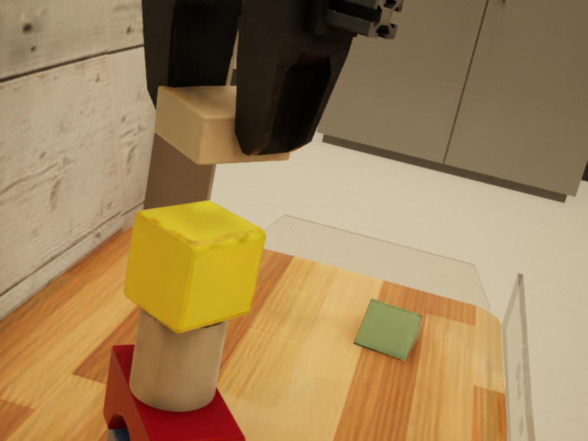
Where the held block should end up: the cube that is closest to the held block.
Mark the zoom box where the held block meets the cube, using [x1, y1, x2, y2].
[60, 60, 330, 330]
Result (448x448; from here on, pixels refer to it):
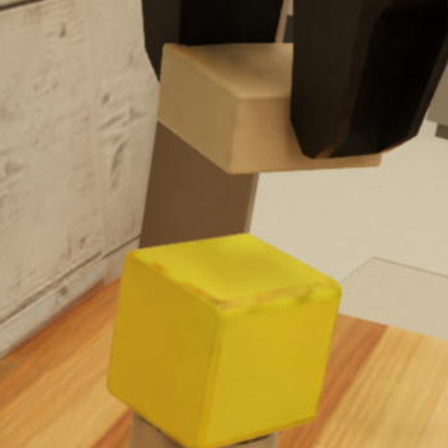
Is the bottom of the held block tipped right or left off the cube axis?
Right
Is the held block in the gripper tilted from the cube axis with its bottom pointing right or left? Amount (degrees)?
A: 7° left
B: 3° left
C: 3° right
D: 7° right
C
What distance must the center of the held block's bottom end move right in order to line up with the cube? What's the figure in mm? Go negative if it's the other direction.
-1.6
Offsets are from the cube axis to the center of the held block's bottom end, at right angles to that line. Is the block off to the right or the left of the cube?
It's off to the right.
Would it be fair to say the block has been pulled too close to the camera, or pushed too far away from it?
pulled
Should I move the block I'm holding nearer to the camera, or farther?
I should move it farther.
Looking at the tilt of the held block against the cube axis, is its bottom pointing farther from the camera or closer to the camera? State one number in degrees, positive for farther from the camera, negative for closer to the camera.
1
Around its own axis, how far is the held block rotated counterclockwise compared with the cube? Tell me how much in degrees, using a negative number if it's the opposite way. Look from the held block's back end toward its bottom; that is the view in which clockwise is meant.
-13
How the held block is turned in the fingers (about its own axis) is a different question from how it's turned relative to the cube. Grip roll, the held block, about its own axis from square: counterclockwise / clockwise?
Clockwise
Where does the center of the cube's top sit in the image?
[236, 263]
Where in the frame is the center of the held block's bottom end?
[266, 143]
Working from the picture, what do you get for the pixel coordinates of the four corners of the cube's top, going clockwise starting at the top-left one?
[125, 244], [249, 228], [346, 283], [222, 305]
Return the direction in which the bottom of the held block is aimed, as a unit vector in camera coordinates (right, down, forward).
[-0.15, 0.92, 0.37]
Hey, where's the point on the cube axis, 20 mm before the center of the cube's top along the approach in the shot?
[254, 160]
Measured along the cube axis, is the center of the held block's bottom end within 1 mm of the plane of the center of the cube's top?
No
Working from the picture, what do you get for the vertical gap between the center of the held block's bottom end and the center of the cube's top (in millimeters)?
24.0 mm
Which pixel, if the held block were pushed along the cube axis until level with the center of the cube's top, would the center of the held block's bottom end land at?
[244, 269]
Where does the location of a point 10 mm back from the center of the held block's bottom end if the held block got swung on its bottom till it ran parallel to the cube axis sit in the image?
[276, 88]
